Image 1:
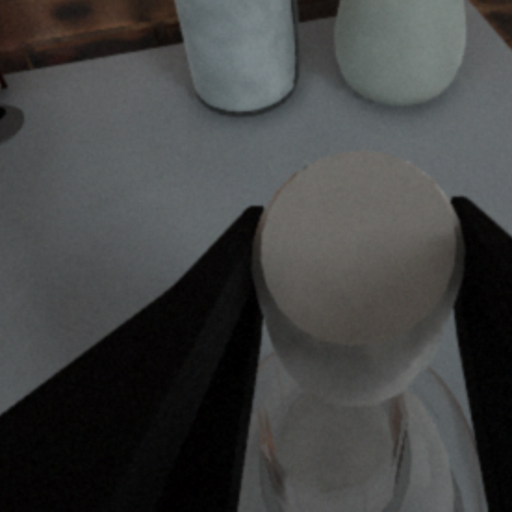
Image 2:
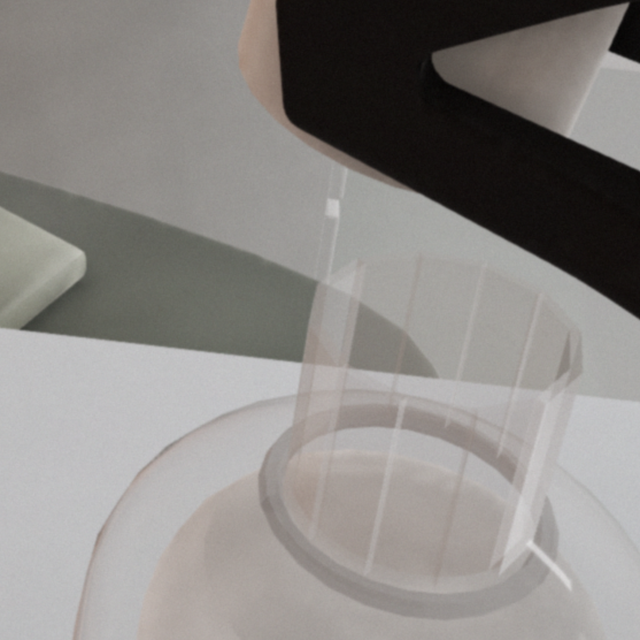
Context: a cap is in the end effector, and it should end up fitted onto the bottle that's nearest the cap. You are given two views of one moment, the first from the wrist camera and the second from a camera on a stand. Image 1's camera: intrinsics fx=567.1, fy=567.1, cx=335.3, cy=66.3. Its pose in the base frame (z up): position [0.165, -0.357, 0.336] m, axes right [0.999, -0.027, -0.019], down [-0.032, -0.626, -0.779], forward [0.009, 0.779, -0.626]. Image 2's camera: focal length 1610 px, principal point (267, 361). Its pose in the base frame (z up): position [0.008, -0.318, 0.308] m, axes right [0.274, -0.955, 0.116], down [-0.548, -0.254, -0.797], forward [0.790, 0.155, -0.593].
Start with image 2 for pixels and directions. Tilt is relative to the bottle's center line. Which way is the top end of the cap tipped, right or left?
It's tipped right.

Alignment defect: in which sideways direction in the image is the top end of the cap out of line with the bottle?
Right

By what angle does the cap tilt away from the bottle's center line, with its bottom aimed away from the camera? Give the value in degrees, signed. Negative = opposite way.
1

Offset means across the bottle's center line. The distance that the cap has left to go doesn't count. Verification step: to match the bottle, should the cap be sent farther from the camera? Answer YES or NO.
NO
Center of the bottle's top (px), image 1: (332, 409)
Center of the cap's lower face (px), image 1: (356, 301)
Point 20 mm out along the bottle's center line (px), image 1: (330, 367)
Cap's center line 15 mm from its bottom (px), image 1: (357, 272)
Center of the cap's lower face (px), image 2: (398, 98)
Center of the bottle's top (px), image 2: (447, 327)
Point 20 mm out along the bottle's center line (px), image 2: (480, 177)
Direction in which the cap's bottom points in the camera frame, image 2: [-0.28, 0.74, 0.62]
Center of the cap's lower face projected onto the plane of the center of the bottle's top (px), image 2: (365, 278)
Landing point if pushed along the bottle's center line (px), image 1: (356, 355)

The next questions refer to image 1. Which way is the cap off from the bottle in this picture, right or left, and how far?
Right, 6 mm

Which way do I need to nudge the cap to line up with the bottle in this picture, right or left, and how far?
Left, 6 mm
